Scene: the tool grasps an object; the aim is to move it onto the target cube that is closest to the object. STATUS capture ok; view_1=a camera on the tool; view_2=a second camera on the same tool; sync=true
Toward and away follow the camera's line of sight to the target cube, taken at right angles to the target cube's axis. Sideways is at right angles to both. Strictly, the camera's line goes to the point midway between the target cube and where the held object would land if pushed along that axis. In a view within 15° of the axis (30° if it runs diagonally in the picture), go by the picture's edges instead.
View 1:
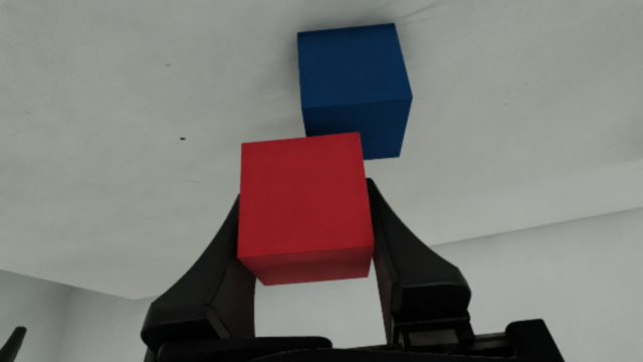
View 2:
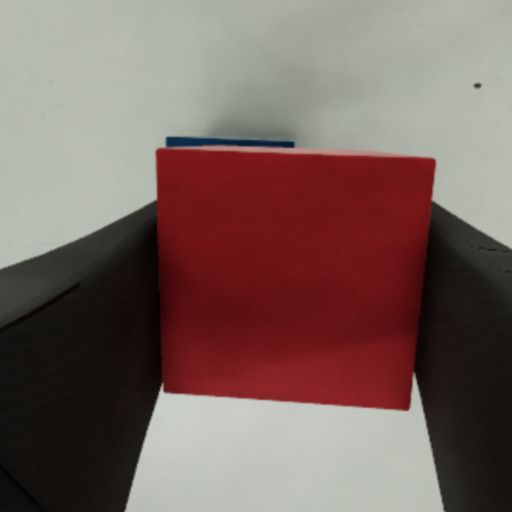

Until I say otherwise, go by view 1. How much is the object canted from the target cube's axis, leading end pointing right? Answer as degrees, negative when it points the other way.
0.4

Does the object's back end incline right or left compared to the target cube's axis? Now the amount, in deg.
0.4 degrees left

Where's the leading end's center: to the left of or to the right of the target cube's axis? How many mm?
25.9 mm left

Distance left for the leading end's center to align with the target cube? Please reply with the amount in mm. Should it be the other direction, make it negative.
-25.9

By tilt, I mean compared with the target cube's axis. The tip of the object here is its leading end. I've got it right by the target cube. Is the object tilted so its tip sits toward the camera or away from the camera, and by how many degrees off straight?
Tip toward the camera, 2.1°

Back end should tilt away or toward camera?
toward

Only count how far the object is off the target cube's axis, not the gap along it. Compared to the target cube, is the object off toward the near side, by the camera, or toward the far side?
Toward the near side, 2.2 mm.

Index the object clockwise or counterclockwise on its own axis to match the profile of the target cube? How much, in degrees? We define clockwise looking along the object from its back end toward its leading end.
0.3 degrees clockwise

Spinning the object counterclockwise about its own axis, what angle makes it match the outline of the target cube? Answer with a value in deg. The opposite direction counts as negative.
-0.3
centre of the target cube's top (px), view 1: (355, 135)
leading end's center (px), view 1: (305, 165)
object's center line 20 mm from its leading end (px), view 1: (307, 204)
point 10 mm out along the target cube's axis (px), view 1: (358, 152)
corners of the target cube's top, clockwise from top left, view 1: (300, 107), (414, 96), (399, 158), (310, 166)
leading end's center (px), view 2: (293, 221)
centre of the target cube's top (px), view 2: (228, 203)
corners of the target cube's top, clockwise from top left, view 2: (164, 135), (295, 140), (289, 266), (167, 259)
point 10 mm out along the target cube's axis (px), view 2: (222, 209)
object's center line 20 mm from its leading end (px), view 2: (291, 238)
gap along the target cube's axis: 15.8 mm
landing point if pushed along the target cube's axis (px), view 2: (294, 210)
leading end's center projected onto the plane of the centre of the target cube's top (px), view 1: (304, 138)
